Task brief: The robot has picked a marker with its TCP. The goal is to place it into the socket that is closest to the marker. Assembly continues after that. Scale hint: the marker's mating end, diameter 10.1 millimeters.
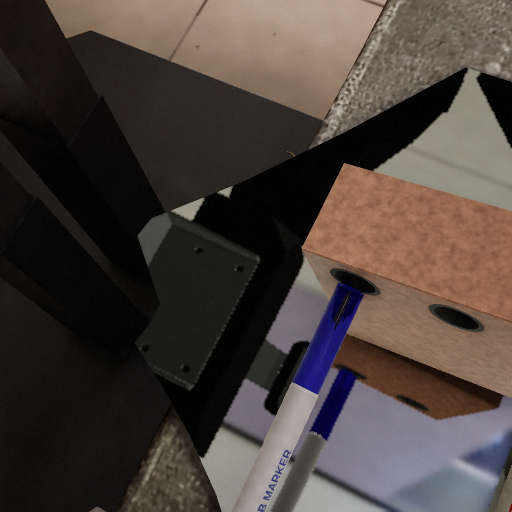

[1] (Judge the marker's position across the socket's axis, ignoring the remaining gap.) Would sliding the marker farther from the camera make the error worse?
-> Yes
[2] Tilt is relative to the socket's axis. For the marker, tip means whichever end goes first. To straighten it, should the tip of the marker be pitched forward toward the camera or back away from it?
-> The tip should be pitched back away from the camera.
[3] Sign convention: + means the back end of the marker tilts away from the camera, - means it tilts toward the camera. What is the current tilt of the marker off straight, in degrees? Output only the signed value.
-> +8
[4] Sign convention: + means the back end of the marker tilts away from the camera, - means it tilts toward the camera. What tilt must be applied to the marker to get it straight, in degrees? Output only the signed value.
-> -8
